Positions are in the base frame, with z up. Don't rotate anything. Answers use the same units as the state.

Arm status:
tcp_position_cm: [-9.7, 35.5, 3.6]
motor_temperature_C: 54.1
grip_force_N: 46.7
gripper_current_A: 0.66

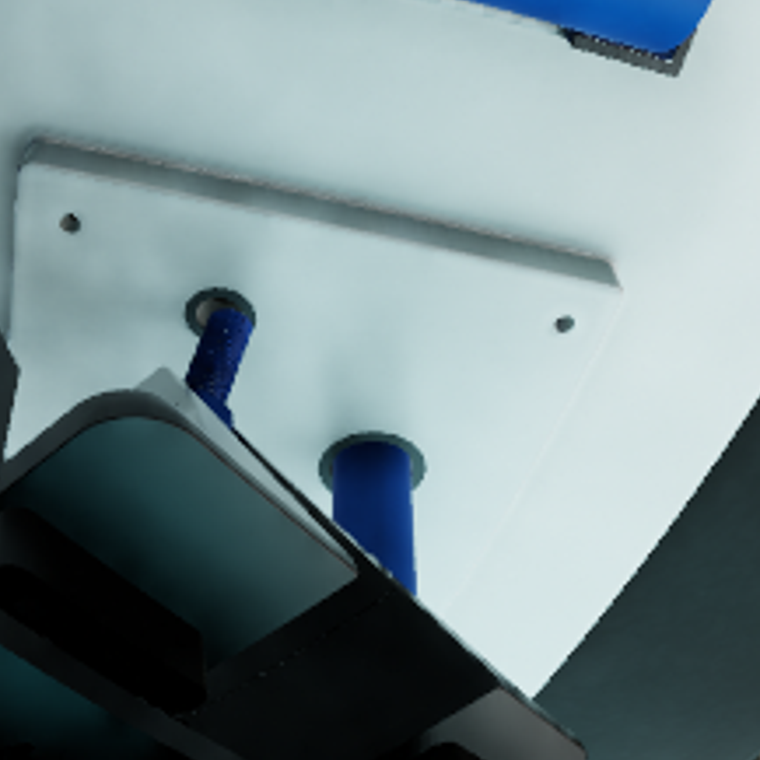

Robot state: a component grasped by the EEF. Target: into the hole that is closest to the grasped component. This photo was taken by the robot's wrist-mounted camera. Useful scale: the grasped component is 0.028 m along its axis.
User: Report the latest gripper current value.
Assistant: 0.66 A
